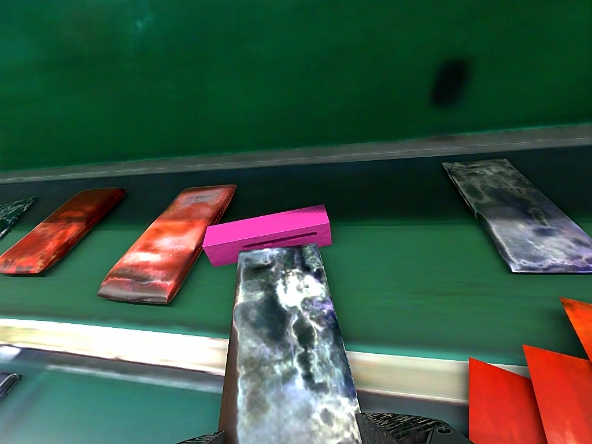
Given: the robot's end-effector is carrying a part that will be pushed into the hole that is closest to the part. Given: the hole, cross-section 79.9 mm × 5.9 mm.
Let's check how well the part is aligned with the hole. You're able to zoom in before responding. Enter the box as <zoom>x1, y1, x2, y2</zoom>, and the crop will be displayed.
<zoom>70, 94, 420, 444</zoom>
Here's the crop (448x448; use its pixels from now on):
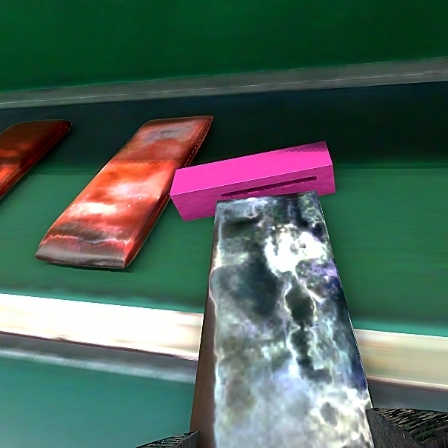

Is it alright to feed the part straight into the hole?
Not yet. Swing the part's back end 3 deg away from the viewer, pivoting on its leading end. Roll it 7 deg anticlockwise, as seen from its back end. Move the part 1.9 mm to the right and 1.9 mm away from the viewer. Then guide it straight in.
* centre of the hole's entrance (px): (268, 187)
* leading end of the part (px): (267, 195)
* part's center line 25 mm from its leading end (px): (268, 218)
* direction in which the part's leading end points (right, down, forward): [-0.10, -0.58, 0.81]
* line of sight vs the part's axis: 41 deg
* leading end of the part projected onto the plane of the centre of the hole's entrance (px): (266, 186)
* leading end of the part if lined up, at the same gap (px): (269, 197)
